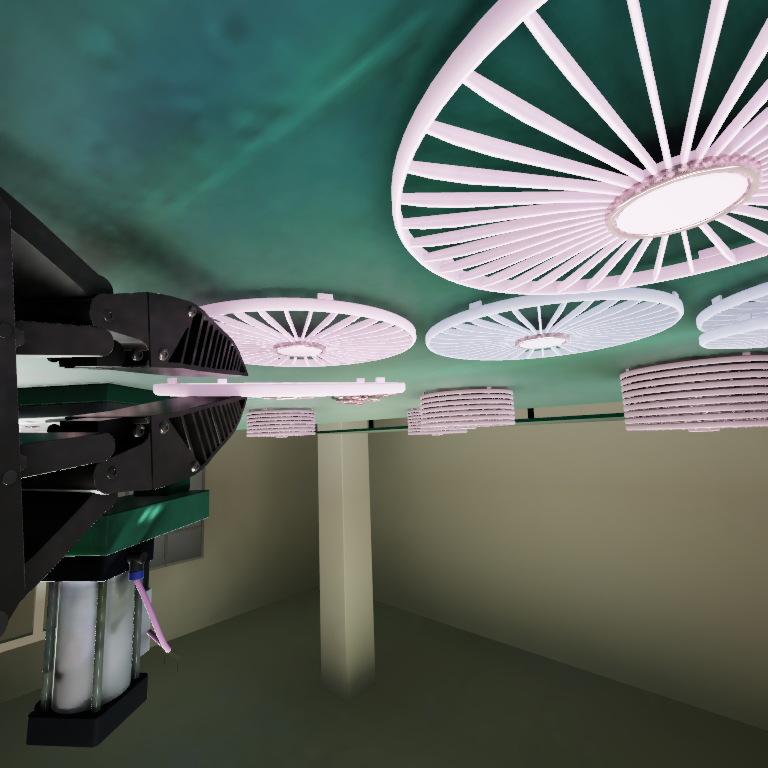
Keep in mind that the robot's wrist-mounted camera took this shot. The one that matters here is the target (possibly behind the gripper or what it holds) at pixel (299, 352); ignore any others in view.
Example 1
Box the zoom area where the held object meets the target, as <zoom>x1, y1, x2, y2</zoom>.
<zoom>140, 230, 510, 600</zoom>
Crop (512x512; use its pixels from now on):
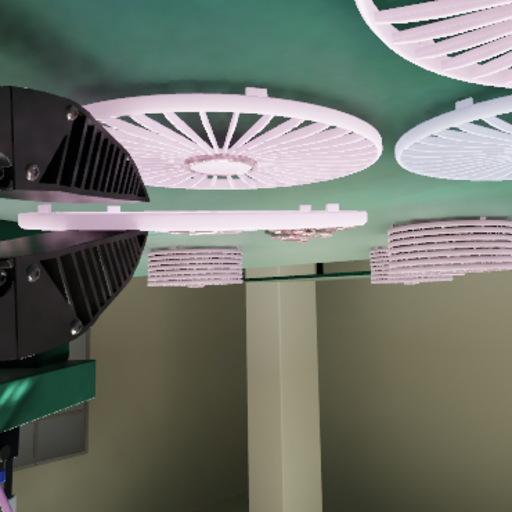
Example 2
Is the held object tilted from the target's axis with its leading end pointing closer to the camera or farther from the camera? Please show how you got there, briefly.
If it were straight, the held object would be seen about 81° from end-on
It's seen about 90° from end-on
Its rear end leans 90 - 81 = 9° farther from the camera, so its leading end points closer to the camera
Answer: Closer
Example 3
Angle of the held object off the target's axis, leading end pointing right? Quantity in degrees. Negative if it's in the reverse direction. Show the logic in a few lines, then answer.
Leading end at (204, 205)
10 mm back along its center line: (205, 227)
If it were straight, that would be at (205, 227)
The difference has a component of 0.0 px left
At about 2.36 px/mm, that's 0.0 / 2.36 = 0.0 mm
Its rear end leans asin(0.0 / 10) = 0° that way
Answer: 0
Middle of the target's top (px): (221, 169)
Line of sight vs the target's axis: 78 degrees
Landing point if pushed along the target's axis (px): (204, 170)
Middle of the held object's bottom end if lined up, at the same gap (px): (221, 204)
